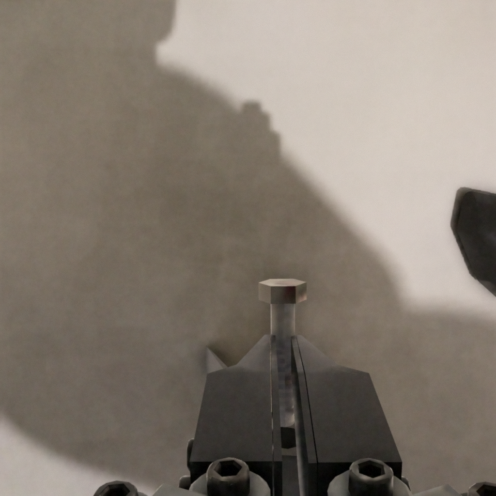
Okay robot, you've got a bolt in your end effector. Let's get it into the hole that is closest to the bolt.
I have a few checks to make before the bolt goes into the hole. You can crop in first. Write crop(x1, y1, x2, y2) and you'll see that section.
crop(180, 276, 400, 496)
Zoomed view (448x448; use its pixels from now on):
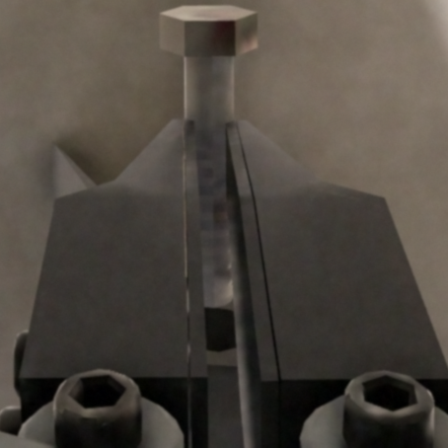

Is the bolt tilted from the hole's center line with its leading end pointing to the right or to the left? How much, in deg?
Right, 1°

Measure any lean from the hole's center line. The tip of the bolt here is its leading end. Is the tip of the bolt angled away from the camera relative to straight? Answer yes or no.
no

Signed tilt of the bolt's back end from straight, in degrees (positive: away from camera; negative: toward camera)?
+8°
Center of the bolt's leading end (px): (210, 299)
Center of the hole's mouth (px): (212, 328)
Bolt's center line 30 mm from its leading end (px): (208, 43)
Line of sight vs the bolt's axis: 67°
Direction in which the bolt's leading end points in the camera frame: [0.01, 0.99, 0.11]
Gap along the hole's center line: 4.0 mm
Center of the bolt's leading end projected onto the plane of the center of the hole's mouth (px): (210, 329)
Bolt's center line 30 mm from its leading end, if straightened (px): (213, 53)
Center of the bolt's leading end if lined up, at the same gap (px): (213, 298)
